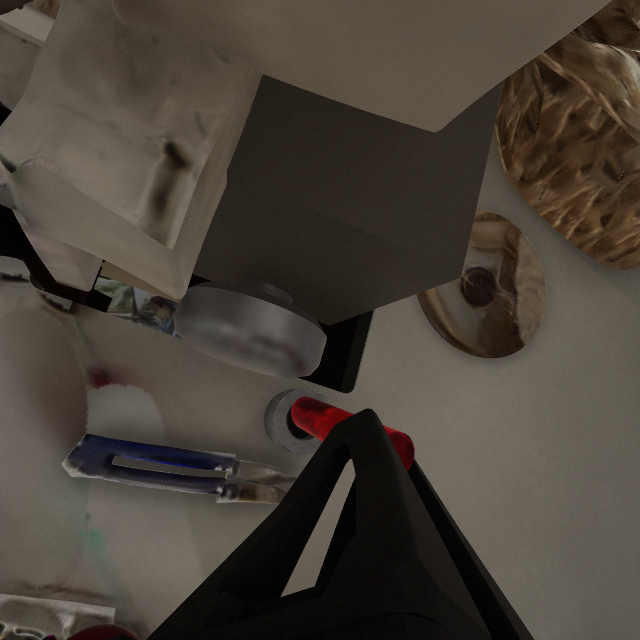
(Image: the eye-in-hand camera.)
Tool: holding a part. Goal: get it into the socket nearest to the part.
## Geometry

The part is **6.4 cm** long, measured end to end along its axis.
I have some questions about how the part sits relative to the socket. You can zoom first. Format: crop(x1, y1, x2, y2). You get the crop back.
crop(210, 350, 340, 480)
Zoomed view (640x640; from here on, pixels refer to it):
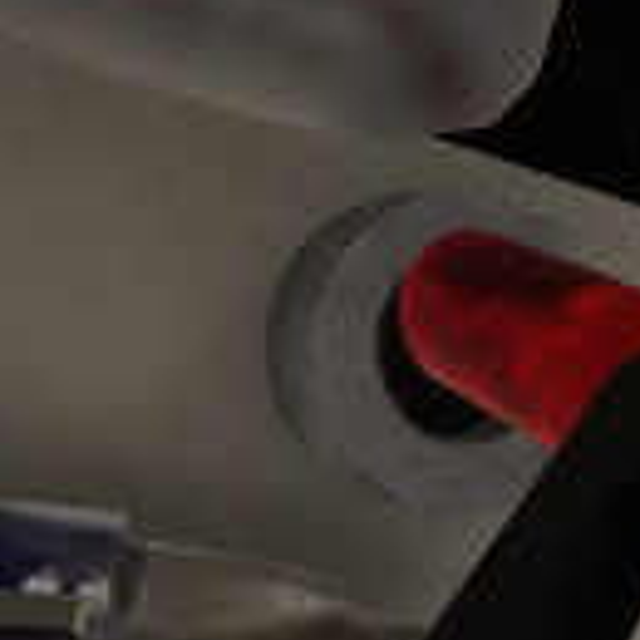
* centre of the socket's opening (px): (465, 348)
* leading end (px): (467, 307)
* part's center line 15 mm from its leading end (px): (541, 339)
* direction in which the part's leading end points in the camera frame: [-0.41, 0.02, 0.91]
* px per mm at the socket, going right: 10.1
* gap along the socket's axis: 29.9 mm
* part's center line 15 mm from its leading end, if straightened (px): (521, 309)
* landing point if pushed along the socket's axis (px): (381, 304)

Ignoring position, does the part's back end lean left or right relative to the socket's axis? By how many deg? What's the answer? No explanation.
6 deg right

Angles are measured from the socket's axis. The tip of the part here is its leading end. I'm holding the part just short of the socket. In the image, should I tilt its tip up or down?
Down

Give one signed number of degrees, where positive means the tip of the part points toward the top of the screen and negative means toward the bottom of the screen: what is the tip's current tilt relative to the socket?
9

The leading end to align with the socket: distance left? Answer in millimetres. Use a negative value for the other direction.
-8.3

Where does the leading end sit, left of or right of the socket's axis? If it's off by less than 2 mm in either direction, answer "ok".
left

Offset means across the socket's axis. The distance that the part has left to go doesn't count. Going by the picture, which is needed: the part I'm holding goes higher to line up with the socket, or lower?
lower

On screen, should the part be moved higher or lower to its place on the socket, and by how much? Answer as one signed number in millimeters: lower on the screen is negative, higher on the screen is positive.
-4.1 mm
